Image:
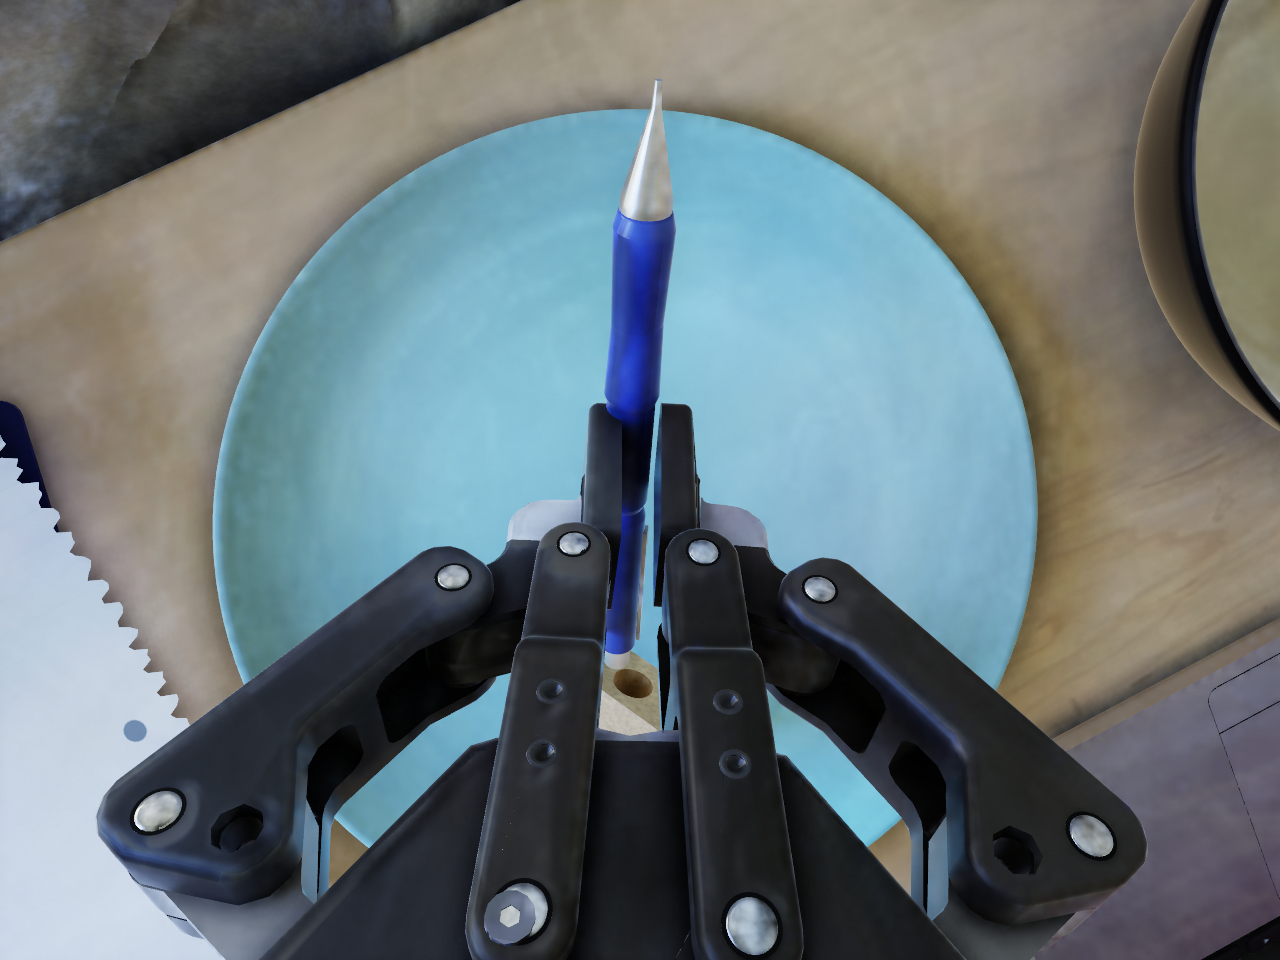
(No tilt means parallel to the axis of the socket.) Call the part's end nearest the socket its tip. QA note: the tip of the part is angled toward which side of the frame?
Right
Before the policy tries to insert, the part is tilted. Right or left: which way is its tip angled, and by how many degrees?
Right, 9.4 degrees
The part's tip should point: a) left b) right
a
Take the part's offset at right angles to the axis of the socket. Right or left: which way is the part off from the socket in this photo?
It's off to the left.
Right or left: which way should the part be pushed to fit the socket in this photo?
It should be pushed to the right.
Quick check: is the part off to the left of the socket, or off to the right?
It's off to the left.
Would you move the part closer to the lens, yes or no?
No
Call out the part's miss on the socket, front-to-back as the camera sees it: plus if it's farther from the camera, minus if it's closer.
-7.6 mm
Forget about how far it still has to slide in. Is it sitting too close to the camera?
Yes
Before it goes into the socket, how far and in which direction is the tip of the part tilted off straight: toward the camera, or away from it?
17.5° away from the camera
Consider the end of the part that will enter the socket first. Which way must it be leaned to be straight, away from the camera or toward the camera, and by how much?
Toward the camera, 17.5°
